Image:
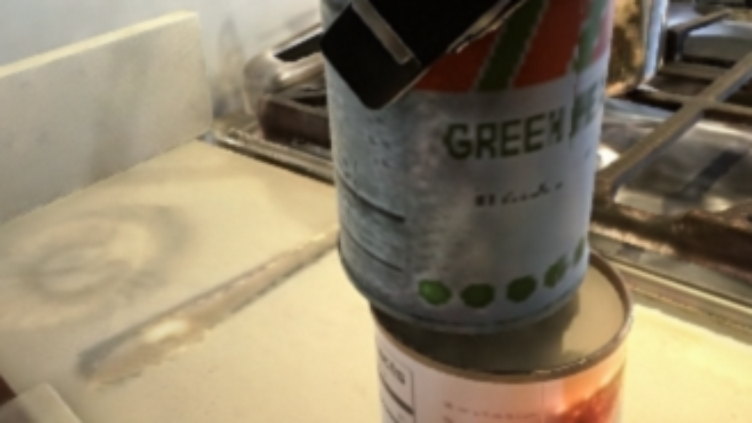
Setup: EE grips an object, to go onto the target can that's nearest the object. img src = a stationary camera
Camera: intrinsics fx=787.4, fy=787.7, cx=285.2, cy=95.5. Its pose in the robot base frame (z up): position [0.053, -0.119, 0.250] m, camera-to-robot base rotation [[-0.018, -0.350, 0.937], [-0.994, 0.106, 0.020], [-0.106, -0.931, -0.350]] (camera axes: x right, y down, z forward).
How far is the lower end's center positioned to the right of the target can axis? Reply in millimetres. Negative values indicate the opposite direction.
-10

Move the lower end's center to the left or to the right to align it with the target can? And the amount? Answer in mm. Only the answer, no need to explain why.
Right, 10 mm

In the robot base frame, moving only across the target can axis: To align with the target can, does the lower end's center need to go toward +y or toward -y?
-y

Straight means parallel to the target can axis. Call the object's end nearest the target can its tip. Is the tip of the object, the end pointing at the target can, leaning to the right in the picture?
No

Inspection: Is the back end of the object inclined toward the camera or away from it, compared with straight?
The back end is inclined 10° toward the camera.

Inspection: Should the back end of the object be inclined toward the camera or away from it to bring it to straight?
The back end should be inclined 10° away from the camera.

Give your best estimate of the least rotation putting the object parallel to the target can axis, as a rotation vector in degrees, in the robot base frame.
[0, 10, 0]

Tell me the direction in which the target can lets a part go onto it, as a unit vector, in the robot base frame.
[0.00, 0.00, -1.00]

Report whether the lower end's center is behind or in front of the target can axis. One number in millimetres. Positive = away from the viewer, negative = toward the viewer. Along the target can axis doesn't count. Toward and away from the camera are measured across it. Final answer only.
12
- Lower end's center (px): (458, 241)
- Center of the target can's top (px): (495, 287)
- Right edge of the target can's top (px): (632, 291)
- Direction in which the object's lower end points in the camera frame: [0.10, 0.86, 0.50]
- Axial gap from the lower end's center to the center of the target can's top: 8 mm
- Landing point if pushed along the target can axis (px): (459, 264)
